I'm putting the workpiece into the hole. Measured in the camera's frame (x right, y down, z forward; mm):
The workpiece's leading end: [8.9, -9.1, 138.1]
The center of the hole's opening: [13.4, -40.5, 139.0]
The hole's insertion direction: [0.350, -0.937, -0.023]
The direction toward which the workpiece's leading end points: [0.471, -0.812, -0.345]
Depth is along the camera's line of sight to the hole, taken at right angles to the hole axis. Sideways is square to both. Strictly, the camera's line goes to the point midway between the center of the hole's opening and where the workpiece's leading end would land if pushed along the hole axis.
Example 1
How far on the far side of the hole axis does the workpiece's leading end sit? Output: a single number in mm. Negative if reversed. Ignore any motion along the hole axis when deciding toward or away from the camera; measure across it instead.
-1.5
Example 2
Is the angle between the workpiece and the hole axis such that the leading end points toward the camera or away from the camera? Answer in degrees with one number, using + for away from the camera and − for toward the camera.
-19
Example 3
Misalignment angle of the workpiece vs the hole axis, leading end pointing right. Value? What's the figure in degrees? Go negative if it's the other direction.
9
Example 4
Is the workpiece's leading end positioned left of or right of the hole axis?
right
